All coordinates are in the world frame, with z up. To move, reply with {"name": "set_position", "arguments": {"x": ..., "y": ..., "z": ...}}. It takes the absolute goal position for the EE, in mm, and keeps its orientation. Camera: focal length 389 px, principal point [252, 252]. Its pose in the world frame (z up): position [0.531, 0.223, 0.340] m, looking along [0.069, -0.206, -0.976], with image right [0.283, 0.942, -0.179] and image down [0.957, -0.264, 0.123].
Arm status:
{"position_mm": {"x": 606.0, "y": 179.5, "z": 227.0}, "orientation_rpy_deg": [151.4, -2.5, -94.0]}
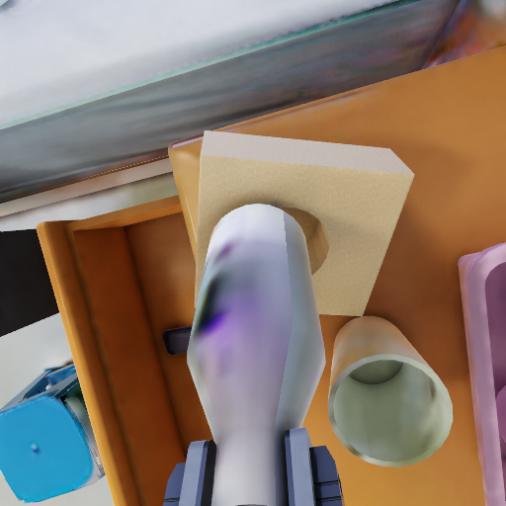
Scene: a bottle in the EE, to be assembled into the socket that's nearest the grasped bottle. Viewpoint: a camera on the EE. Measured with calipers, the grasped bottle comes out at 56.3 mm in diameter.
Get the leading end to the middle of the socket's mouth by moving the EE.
{"name": "set_position", "arguments": {"x": 615.8, "y": 190.2, "z": 214.6}}
